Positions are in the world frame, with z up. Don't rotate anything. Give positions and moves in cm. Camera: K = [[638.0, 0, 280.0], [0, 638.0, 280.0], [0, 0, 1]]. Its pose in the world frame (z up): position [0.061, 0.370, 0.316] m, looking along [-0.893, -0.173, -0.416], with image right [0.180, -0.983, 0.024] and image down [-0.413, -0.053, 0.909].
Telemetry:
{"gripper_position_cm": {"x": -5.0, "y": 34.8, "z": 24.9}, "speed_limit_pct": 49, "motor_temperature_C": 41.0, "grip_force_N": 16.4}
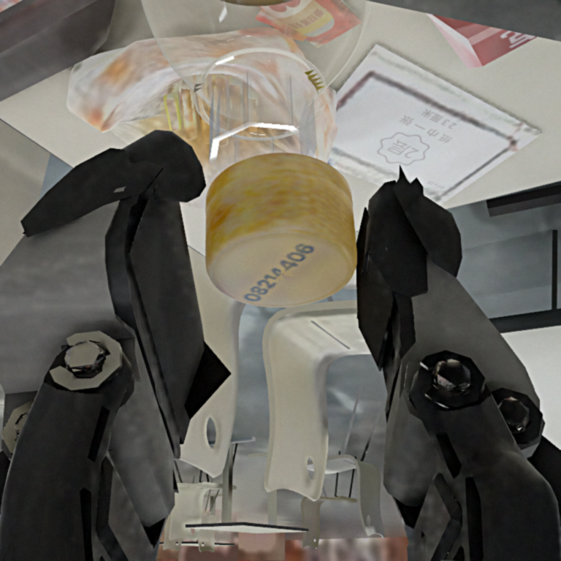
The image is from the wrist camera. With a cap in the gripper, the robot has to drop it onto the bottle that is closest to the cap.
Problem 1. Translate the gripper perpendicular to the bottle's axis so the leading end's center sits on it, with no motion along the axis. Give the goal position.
{"x": -5.5, "y": 35.0, "z": 24.9}
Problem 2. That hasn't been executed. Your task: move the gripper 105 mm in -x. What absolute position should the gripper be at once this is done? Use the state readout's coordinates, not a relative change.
{"x": -15.5, "y": 34.8, "z": 24.9}
